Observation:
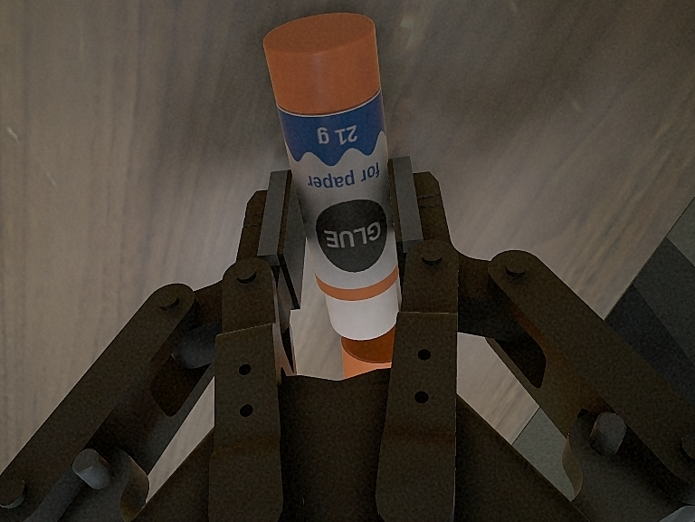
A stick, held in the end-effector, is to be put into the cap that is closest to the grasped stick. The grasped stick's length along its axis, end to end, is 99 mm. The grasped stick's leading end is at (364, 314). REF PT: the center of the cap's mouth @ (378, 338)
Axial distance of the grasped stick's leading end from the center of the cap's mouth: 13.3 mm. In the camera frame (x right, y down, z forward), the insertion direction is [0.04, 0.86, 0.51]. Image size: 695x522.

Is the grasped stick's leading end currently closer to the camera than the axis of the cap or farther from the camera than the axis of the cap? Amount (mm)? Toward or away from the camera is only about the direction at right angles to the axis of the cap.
2.8 mm closer
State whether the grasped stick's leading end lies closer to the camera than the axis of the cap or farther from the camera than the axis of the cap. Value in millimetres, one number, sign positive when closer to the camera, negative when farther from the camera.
2.8
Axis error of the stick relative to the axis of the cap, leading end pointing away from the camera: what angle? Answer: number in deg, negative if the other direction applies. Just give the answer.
9
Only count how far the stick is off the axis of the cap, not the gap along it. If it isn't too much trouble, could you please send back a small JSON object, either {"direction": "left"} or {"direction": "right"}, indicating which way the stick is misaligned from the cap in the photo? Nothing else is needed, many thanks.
{"direction": "left"}
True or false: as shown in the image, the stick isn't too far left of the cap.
False
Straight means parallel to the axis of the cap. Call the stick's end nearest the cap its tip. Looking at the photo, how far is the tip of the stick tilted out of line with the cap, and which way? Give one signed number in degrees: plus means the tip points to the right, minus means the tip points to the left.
5°
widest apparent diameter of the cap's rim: 67 px
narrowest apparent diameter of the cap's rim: 42 px
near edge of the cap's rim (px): (379, 361)
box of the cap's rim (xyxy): [345, 318, 411, 360]
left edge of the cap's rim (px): (344, 339)
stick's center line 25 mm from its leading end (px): (355, 260)
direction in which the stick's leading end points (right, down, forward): [0.13, 0.76, 0.63]
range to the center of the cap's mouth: 21.2 cm
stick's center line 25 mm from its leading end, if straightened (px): (362, 253)
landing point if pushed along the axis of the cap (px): (365, 343)
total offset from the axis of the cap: 5.6 mm
